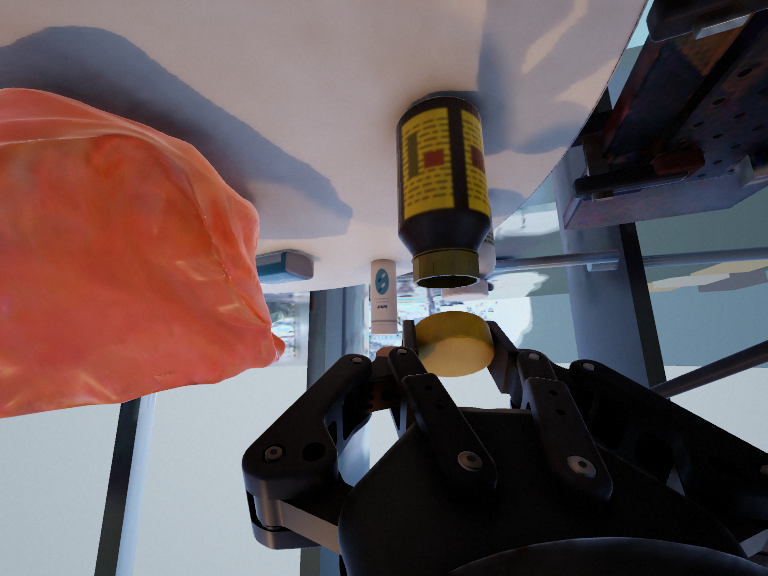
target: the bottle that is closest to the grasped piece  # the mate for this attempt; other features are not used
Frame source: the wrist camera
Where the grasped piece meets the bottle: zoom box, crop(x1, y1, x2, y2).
crop(390, 240, 510, 360)
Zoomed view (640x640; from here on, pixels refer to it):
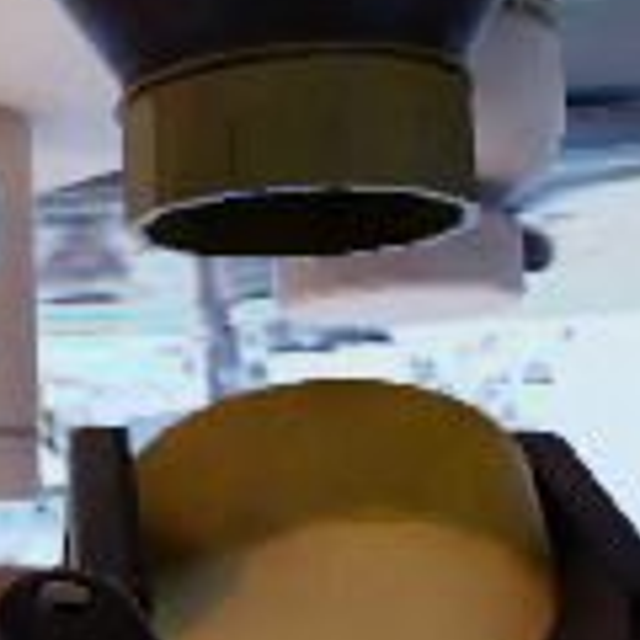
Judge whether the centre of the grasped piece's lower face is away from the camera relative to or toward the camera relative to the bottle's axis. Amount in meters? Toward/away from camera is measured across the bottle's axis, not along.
Can't tell exactly from this view: somewhere between 0.0010 m away and 0.0130 m away. I'd look again from closer, or from another side.
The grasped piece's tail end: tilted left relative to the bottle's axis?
no
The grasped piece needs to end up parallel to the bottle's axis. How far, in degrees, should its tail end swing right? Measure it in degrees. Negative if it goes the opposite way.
-4
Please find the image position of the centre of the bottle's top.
(299, 228)
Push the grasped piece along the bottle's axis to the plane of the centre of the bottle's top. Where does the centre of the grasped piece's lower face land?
(300, 236)
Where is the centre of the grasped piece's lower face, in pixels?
(316, 496)
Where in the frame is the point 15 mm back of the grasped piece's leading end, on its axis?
(334, 626)
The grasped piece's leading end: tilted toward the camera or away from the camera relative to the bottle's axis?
away
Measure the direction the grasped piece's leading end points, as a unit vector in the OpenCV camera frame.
[0.04, -0.73, 0.68]
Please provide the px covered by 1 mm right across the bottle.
9.9
